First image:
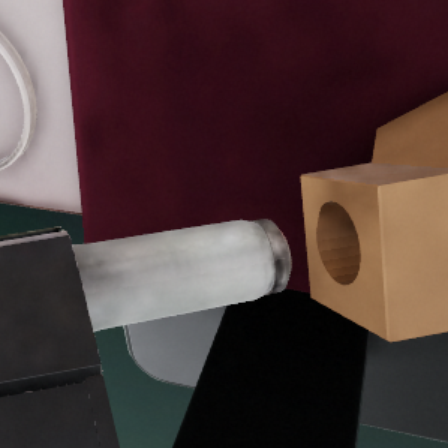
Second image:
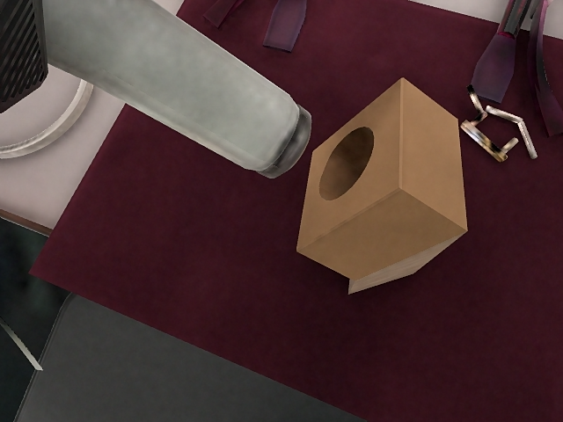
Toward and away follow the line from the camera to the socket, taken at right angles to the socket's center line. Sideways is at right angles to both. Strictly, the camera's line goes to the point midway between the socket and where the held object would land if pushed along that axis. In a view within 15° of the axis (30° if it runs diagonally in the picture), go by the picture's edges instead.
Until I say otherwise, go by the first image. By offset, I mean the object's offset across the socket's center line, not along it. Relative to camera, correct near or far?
Near
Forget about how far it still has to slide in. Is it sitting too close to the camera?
No
